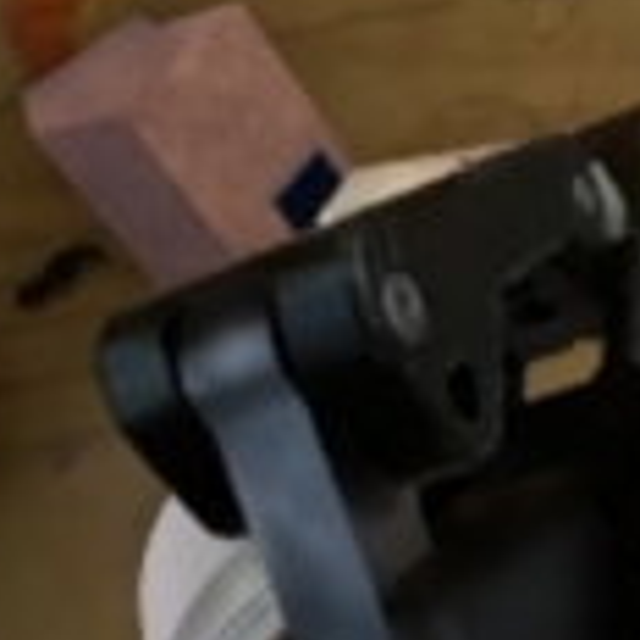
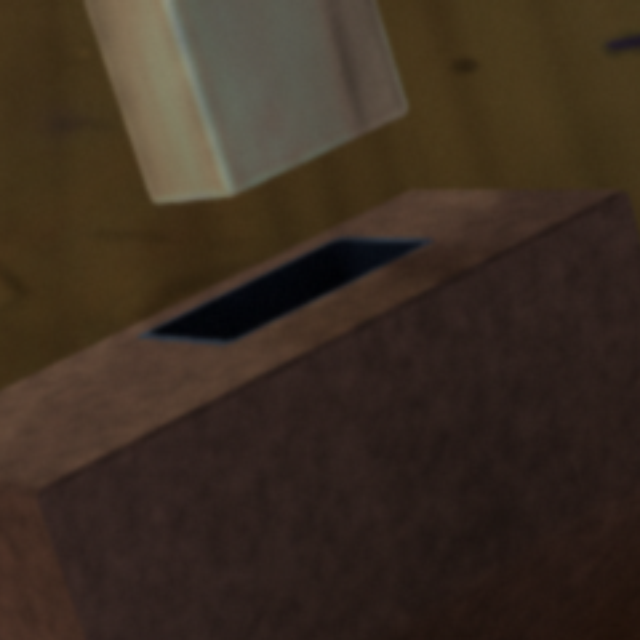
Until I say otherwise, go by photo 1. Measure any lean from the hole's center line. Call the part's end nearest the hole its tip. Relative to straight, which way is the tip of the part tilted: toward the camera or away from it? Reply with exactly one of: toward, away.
toward
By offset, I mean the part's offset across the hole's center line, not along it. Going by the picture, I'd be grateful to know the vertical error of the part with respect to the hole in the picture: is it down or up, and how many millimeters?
Down, 4 mm
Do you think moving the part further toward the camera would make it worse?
Yes
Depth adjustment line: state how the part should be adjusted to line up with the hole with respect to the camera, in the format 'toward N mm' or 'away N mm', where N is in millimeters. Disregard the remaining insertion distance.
away 3 mm
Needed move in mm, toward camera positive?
-3 mm
